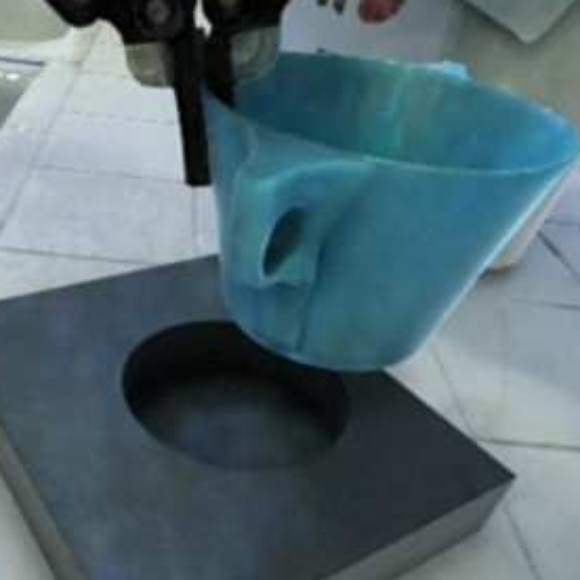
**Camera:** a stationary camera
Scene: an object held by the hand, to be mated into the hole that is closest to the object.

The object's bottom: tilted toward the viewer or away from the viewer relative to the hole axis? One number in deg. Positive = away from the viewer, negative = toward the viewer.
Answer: 0
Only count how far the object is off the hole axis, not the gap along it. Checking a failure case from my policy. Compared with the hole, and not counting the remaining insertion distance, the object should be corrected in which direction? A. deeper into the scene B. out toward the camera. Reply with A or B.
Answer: B
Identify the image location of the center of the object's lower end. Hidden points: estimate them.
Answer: (322, 311)
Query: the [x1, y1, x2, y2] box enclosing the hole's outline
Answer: [121, 320, 350, 470]
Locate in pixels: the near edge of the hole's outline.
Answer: (210, 464)
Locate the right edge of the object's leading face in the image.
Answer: (424, 334)
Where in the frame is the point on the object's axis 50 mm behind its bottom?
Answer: (368, 160)
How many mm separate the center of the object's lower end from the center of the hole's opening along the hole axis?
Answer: 23 mm
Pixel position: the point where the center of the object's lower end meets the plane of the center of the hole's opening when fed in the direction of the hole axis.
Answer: (306, 366)
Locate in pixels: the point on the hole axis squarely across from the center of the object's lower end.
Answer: (248, 328)
